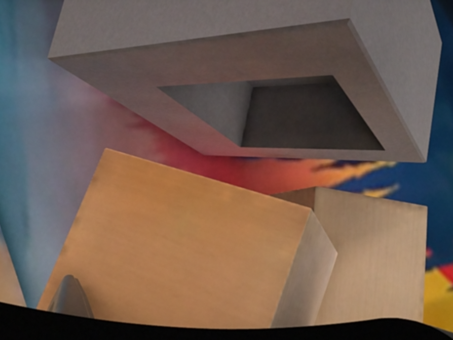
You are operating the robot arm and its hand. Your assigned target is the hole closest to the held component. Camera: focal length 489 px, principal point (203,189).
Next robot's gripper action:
Tilt the held component's back end 9° right, pivoting on its leading end. Turn it 12° counterclockwise, as seen from its back end. Move the held component 8.3 mm right and 16.4 mm to the far side. Then slide it straight in.
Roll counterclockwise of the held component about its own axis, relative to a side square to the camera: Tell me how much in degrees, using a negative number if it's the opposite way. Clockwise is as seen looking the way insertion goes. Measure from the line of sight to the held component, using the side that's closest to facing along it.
21
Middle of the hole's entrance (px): (275,119)
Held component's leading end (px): (232,204)
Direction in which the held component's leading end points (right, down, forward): [0.36, -0.92, 0.16]
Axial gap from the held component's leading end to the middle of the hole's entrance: 35.1 mm
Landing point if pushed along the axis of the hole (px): (253,97)
